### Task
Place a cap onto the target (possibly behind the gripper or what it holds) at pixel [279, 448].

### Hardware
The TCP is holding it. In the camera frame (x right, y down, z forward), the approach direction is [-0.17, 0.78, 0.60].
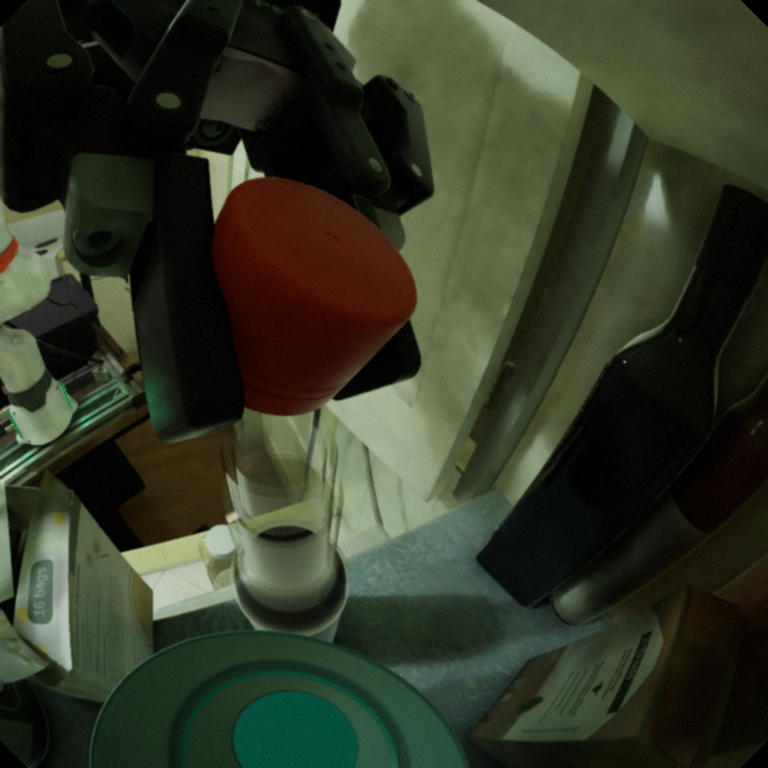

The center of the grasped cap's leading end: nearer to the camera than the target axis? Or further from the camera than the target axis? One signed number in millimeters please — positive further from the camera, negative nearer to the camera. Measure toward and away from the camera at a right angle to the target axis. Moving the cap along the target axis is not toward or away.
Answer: 2.3
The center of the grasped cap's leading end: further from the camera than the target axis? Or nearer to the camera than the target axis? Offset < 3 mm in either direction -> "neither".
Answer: neither
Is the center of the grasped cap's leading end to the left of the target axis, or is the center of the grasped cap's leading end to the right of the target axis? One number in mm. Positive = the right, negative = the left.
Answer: -1.8
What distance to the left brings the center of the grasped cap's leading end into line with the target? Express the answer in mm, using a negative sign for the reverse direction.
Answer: -1.8
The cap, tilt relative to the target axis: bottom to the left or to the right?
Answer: Left
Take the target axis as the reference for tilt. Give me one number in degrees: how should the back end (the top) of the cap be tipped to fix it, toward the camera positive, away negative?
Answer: -17°
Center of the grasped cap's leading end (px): (266, 336)
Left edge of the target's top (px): (219, 450)
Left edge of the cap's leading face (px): (180, 312)
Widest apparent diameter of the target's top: 118 px
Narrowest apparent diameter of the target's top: 90 px
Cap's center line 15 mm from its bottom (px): (306, 274)
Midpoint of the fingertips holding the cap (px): (300, 407)
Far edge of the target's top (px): (276, 407)
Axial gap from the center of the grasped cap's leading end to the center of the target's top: 26.7 mm
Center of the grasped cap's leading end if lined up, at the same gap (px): (276, 343)
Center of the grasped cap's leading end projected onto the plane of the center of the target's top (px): (270, 440)
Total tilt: 28 deg
